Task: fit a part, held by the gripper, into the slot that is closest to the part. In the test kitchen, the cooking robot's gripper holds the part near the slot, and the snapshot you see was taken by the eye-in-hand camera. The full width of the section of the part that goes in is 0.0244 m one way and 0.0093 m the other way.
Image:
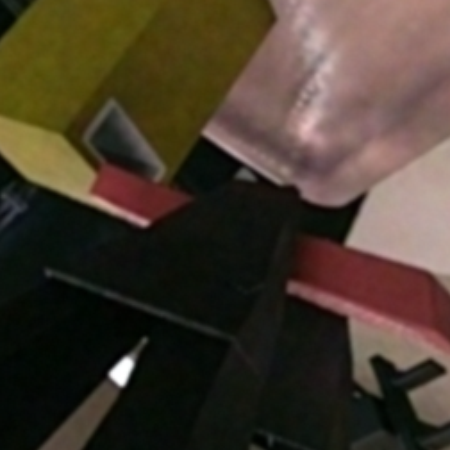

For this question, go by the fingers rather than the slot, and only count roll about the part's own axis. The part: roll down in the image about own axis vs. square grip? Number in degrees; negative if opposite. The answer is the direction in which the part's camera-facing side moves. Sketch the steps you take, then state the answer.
Across its leading end, its midline runs from (117, 211) to (133, 180)
Square in the fingers, that would run from (114, 209) to (136, 183)
So it's rolled about 18° down in the image
So: 18

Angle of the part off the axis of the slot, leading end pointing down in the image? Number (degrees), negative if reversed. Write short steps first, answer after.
Leading end at (125, 196)
50 mm back along its center line: (301, 263)
If it were straight, that would be at (303, 262)
The difference has a component of 2.1 px down in the image
At about 5.32 px/mm, that's 2.1 / 5.32 = 0.4 mm
Its tail end leans asin(0.4 / 50) = 0° that way
So: 0

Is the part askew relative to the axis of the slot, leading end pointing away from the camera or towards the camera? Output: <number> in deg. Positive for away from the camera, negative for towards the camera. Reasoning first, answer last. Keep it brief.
If it were straight, the part would be seen about 46° from end-on
It's seen about 45° from end-on
Its tail end leans 46 - 45 = 1° towards the camera, so its leading end points away from the camera
So: 1

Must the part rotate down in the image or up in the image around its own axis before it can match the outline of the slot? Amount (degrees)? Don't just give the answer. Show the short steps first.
Across its leading end, its midline runs from (117, 211) to (133, 180)
Matched to the slot, that would run from (115, 210) to (135, 182)
So it's rolled about 13° down in the image
So: 13° up

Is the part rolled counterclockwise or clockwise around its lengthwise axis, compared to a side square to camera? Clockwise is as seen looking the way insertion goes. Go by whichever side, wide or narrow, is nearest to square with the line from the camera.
clockwise

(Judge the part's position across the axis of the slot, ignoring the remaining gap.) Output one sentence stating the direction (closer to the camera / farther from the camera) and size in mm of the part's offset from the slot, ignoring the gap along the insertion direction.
The part is 4.6 mm closer to the camera.

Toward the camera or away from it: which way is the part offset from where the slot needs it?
Toward

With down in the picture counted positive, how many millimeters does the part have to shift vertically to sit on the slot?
-10.0 mm
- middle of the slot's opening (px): (127, 154)
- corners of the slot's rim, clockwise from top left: (114, 105), (161, 167), (139, 200), (87, 140)
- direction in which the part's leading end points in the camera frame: [-0.69, -0.20, 0.69]

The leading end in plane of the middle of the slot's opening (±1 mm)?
no
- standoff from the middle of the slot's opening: 8.7 mm
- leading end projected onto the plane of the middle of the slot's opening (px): (102, 187)
